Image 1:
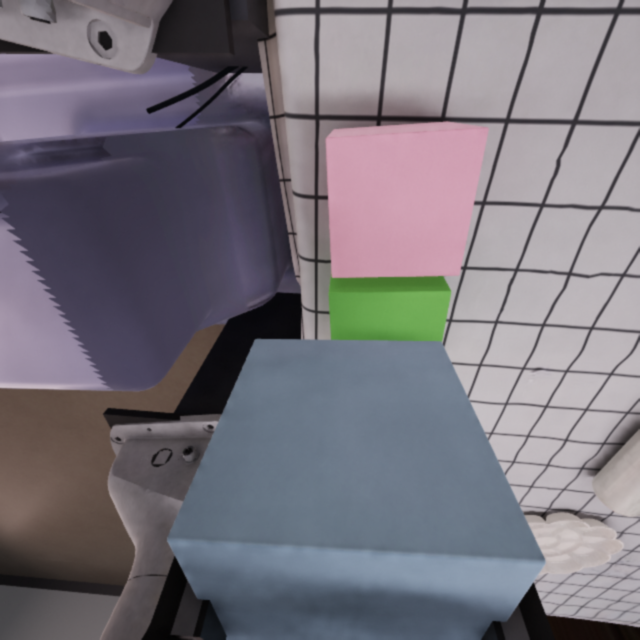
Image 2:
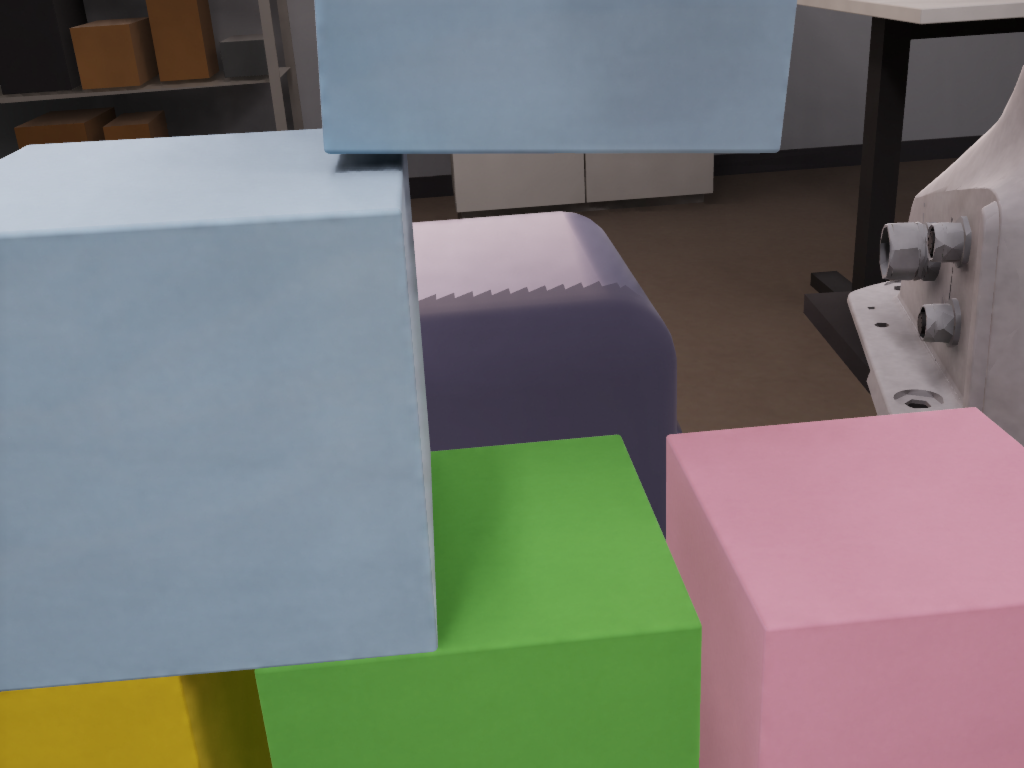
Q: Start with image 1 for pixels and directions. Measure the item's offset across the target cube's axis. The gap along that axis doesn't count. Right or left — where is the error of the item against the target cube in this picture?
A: Left
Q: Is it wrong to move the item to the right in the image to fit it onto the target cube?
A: No
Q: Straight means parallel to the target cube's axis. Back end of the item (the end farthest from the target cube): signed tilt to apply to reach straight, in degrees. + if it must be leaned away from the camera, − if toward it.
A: 3.6°
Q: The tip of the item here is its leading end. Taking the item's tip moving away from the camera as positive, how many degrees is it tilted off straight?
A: 3.6°
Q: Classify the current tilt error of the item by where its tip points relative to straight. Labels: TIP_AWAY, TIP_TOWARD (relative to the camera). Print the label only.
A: TIP_AWAY
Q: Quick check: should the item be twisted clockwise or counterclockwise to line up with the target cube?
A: counterclockwise
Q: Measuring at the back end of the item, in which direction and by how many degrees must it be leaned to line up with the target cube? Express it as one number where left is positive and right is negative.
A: +1.7°
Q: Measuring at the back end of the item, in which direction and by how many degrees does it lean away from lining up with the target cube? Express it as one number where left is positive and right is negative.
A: -1.7°
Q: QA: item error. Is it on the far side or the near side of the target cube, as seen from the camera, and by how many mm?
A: Near side, 5.8 mm
